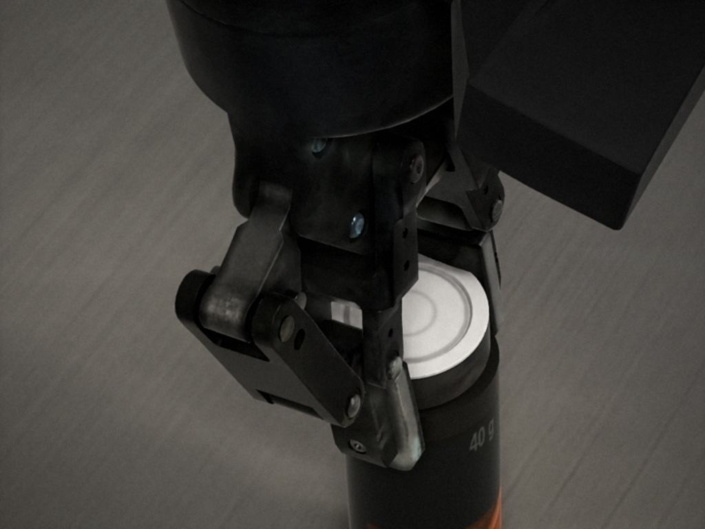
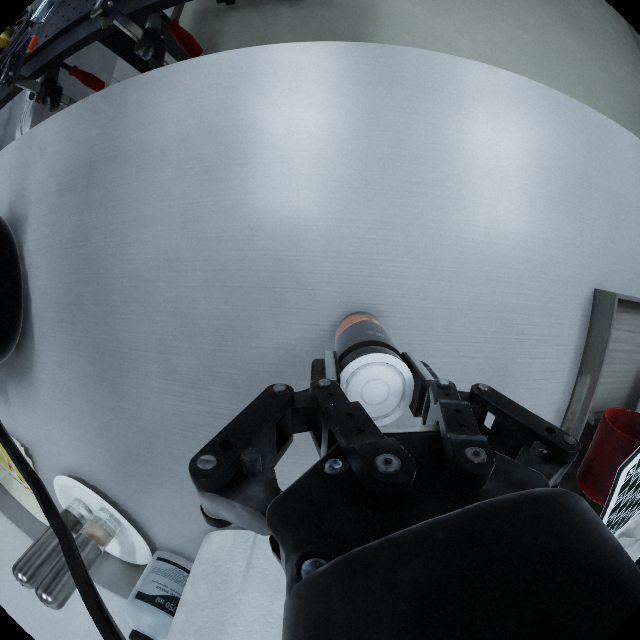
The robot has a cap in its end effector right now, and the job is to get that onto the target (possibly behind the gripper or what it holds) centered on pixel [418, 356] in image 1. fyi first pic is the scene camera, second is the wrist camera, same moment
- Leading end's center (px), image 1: (408, 345)
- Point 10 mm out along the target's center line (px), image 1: (416, 328)
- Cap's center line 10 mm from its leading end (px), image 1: (406, 319)
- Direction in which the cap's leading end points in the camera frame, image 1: [0.06, 0.65, 0.76]
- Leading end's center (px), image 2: (371, 382)
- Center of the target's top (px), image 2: (370, 376)
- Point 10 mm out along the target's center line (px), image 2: (372, 383)
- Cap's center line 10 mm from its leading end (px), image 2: (374, 390)
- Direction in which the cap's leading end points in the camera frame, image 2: [0.00, -0.19, 0.98]
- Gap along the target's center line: 3.2 mm
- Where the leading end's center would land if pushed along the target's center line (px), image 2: (370, 380)
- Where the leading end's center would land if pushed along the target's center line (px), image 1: (409, 354)
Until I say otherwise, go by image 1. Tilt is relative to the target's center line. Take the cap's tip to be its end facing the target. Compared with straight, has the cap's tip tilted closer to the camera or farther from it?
Farther from the camera.
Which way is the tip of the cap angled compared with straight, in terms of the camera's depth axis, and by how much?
Away from the camera, 4°
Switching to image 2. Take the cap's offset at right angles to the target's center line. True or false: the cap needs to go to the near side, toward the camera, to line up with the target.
True
